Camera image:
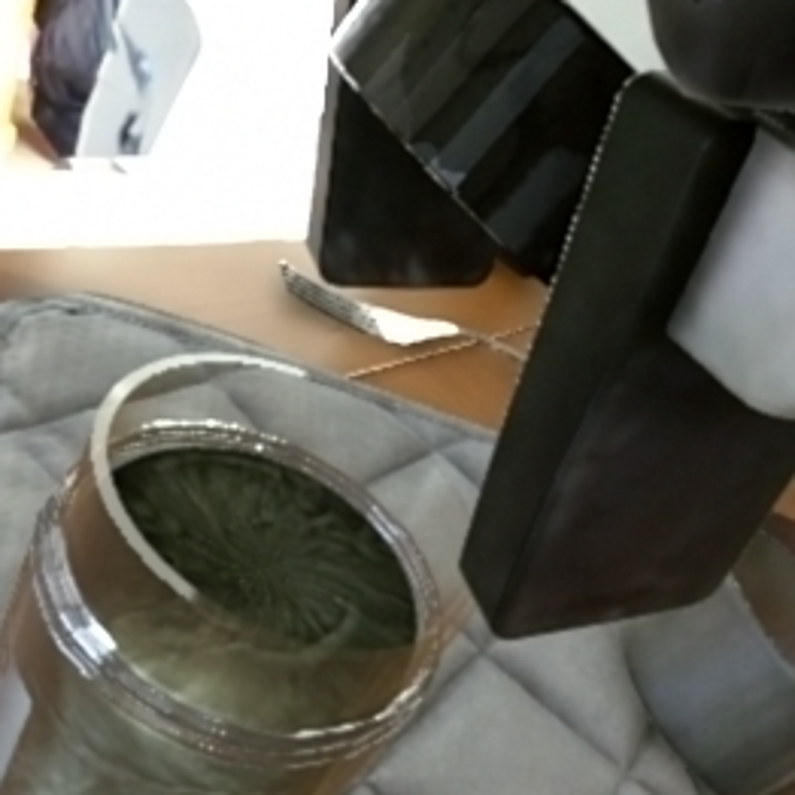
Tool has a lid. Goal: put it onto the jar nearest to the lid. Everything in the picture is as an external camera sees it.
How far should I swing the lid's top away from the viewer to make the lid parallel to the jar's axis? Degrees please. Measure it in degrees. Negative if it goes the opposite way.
-12
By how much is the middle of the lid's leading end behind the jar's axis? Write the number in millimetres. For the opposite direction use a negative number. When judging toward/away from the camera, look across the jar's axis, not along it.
+8.8
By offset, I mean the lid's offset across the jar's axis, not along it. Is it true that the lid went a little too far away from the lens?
Yes
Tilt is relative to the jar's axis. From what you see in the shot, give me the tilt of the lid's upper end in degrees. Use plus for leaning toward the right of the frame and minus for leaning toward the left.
10°
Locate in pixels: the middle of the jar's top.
(311, 489)
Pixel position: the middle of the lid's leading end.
(532, 246)
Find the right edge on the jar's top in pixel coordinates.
(483, 595)
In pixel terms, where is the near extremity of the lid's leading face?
(538, 283)
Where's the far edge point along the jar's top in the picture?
(371, 403)
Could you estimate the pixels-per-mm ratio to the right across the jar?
10.4
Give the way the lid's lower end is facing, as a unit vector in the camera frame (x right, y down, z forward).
[-0.68, 0.66, 0.34]
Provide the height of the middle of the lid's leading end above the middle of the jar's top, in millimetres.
29.1 mm
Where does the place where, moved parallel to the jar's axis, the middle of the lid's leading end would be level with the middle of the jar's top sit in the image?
(382, 474)
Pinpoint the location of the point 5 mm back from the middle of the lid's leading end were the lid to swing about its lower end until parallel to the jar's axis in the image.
(565, 197)
